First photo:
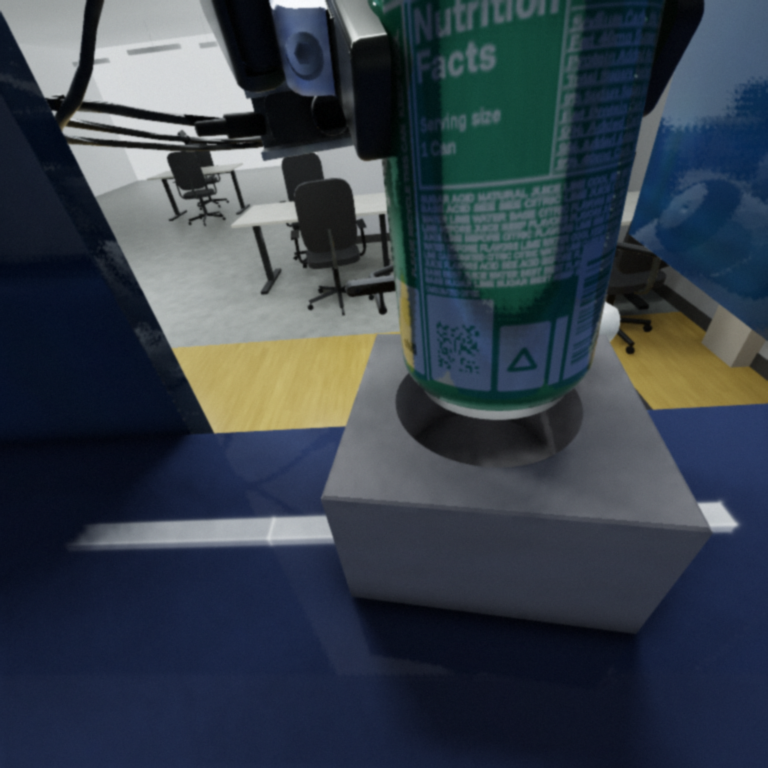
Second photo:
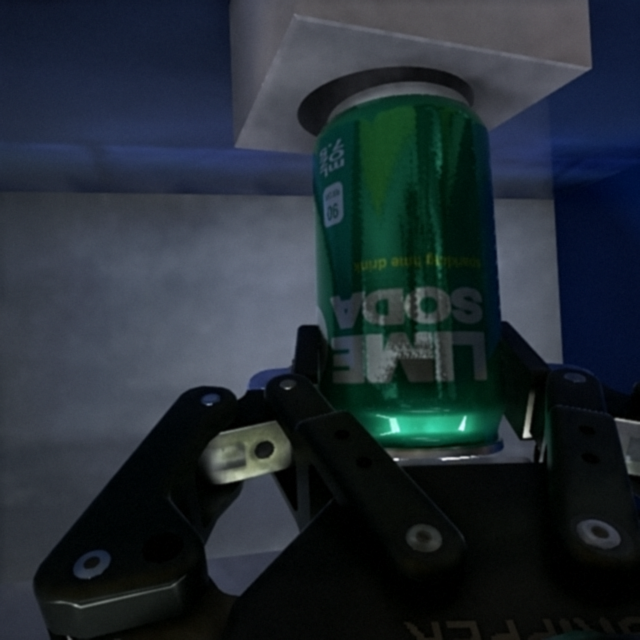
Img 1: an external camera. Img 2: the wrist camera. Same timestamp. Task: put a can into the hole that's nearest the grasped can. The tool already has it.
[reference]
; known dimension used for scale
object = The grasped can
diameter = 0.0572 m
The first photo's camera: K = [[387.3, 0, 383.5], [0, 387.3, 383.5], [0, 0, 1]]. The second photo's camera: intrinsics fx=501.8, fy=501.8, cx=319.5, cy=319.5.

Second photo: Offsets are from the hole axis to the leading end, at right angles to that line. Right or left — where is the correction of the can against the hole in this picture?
Left
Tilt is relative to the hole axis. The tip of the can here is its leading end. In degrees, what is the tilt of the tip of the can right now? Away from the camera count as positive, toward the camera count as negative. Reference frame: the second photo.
+5°
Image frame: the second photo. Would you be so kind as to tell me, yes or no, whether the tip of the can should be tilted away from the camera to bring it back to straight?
No
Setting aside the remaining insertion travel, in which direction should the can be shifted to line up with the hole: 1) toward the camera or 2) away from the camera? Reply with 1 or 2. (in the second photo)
2
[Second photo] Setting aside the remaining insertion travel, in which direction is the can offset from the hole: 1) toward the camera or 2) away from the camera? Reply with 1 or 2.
1
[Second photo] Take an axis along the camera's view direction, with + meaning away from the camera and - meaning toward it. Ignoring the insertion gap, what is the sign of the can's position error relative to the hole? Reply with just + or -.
-
